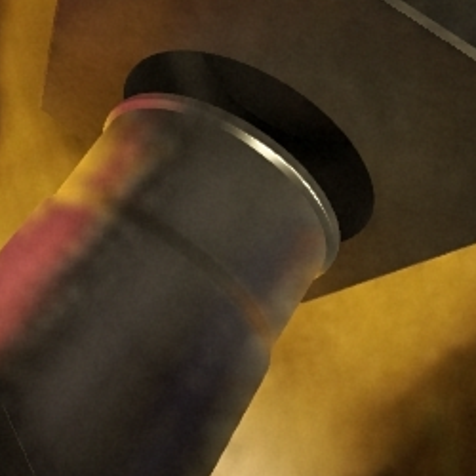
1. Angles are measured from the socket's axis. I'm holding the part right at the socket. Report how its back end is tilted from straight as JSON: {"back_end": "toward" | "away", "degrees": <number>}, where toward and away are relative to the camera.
{"back_end": "toward", "degrees": 2}
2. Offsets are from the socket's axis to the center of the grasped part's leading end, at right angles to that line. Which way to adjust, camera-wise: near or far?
Near.
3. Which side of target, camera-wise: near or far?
Far.
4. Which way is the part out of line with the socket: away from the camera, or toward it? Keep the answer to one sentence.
It is out of line away from the camera.
